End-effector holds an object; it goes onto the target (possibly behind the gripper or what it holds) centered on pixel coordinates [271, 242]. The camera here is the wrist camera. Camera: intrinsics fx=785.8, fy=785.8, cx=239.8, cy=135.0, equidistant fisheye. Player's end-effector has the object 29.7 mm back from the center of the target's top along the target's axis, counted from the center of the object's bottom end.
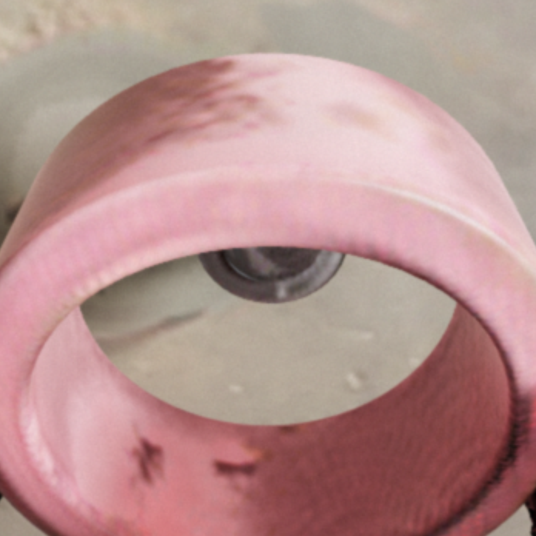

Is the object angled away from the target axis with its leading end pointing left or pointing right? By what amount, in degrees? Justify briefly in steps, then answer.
Leading end at (267, 290)
20 mm back along its center line: (268, 392)
If it were straight, that would be at (264, 387)
The difference has a component of 4.4 px right
At about 8.53 px/mm, that's 4.4 / 8.53 = 0.5 mm
Its back end leans asin(0.5 / 20) = 1° that way, so its leading end points left
Final answer: left, 1°
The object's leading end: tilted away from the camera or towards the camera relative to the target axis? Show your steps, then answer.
If it were straight, the object would be seen about 35° from end-on
It's seen about 38° from end-on
Its back end leans 38 - 35 = 3° away from the camera, so its leading end points towards the camera
Final answer: towards
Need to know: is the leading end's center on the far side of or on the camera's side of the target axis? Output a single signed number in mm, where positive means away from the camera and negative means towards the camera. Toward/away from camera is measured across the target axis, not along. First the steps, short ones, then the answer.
Leading end at (267, 290), target at (271, 242)
Gap along the axis ≈ 29.7 mm
Pushed straight on, it lands at (271, 190)
Its miss has a component of 51.7 px towards the camera
Scale that way ≈ 4.99 px/mm
Offset = 51.7 / 4.99 = 10.4 mm
Final answer: -10.4
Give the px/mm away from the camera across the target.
4.8
